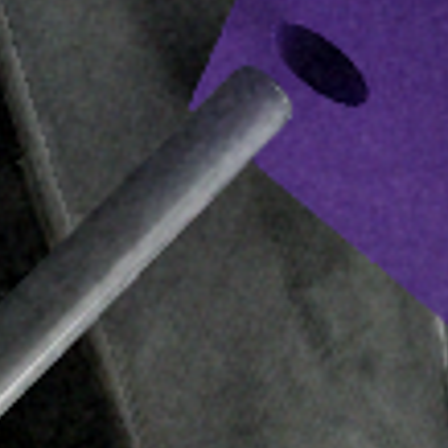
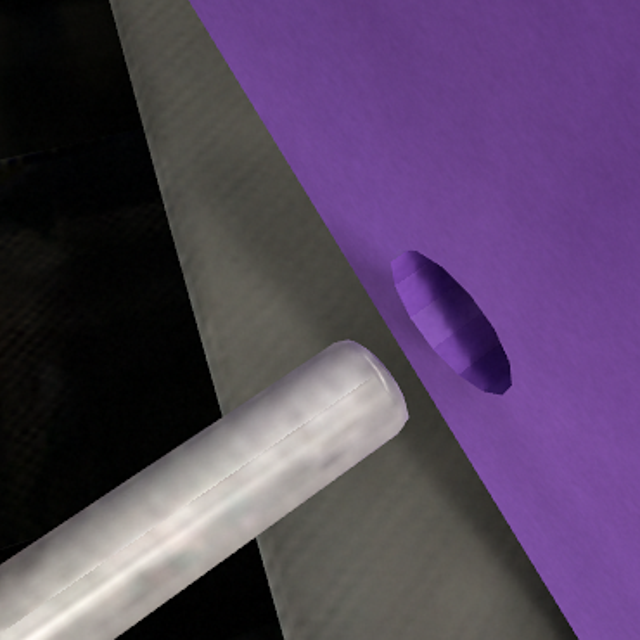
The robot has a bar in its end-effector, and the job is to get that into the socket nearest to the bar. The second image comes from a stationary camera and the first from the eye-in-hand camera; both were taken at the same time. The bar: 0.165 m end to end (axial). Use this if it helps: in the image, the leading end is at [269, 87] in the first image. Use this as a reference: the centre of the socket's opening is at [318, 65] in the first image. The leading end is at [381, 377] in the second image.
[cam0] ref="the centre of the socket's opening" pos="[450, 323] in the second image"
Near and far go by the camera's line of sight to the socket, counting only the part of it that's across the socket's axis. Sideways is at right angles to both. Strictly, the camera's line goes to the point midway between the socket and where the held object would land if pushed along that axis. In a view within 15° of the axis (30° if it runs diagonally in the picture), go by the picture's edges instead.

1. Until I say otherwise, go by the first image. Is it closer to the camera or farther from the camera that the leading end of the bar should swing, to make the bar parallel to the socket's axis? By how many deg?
1° closer

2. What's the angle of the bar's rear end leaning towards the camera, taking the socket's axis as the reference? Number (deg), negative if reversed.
+1

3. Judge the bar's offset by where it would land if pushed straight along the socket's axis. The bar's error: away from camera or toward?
Away from the camera.

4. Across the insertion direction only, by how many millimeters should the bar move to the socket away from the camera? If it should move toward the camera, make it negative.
-1.5 mm

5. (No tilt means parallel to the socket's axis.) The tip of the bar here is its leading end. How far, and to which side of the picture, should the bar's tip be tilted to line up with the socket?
3° to the left
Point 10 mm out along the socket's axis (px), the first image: [270, 122]
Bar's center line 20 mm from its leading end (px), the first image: [160, 196]
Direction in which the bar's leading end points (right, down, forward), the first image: [0.70, -0.66, 0.26]
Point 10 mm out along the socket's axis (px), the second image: [346, 399]
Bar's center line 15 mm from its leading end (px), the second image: [207, 496]
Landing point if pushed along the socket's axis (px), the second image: [442, 333]
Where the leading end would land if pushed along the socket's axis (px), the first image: [298, 54]
